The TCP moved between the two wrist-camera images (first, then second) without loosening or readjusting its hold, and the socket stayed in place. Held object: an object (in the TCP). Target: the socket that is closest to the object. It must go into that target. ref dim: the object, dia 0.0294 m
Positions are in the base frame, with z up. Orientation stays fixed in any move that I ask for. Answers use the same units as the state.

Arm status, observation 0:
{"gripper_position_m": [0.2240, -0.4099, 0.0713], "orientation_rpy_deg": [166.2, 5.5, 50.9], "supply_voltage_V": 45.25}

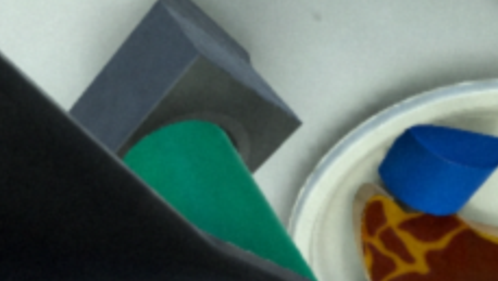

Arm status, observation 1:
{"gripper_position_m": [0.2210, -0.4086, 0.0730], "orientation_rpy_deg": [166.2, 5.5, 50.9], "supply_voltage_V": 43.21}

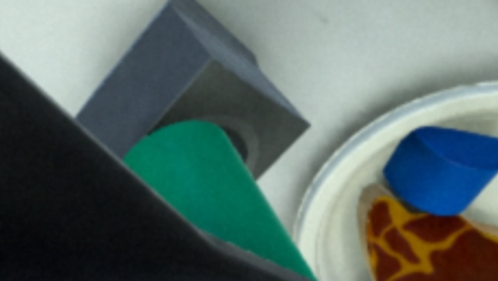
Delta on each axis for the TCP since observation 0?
[-0.0030, 0.0013, 0.0017]
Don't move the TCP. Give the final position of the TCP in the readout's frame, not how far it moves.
[0.2210, -0.4086, 0.0730]
